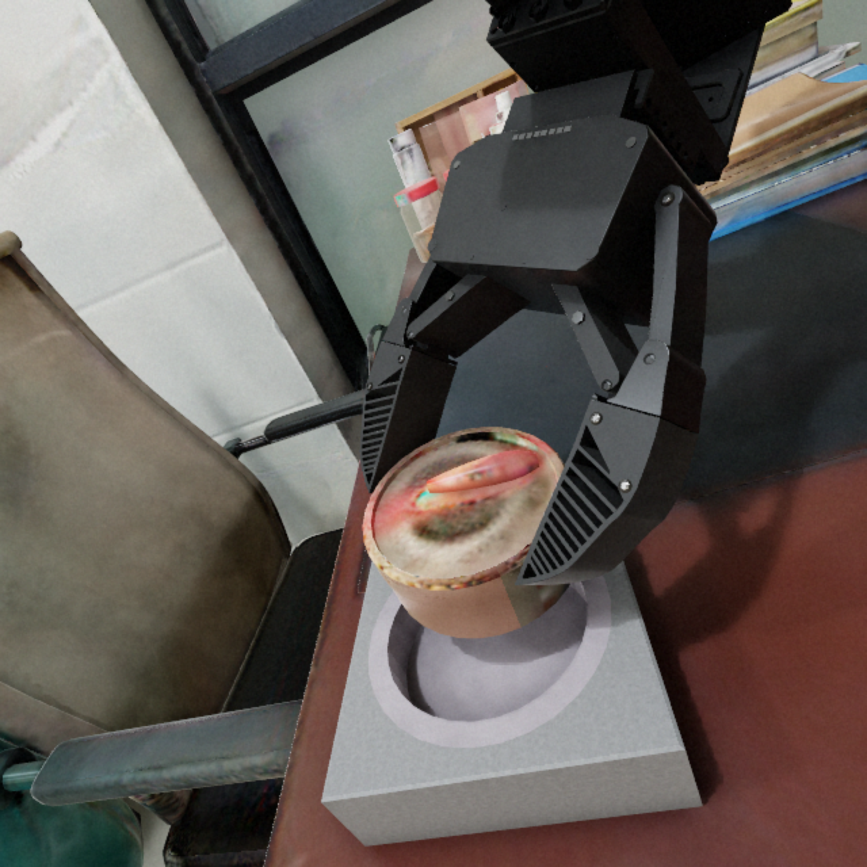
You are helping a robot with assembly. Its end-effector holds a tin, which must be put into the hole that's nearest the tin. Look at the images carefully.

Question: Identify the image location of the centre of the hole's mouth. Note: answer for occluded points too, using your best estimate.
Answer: [482, 618]
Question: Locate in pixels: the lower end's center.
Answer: [483, 550]
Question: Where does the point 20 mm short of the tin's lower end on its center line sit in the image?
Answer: [470, 518]
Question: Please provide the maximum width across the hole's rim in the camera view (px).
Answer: 212
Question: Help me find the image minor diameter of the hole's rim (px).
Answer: 165
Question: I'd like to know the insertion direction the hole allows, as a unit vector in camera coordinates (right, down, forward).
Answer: [0.38, 0.80, 0.47]
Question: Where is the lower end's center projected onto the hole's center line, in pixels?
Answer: [473, 602]
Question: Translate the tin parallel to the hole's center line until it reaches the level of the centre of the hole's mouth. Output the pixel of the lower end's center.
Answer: [491, 566]
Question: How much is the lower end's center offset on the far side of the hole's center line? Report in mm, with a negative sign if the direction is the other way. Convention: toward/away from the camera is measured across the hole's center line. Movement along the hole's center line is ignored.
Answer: +22.0
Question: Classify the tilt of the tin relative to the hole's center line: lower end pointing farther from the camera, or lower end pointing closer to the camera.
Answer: farther
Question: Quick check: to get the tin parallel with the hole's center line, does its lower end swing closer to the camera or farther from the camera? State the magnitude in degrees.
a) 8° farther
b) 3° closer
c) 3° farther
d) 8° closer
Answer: d
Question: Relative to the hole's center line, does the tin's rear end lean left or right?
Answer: right
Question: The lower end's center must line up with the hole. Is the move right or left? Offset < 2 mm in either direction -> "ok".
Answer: left
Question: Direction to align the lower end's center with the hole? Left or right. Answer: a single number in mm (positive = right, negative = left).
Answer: -12.4
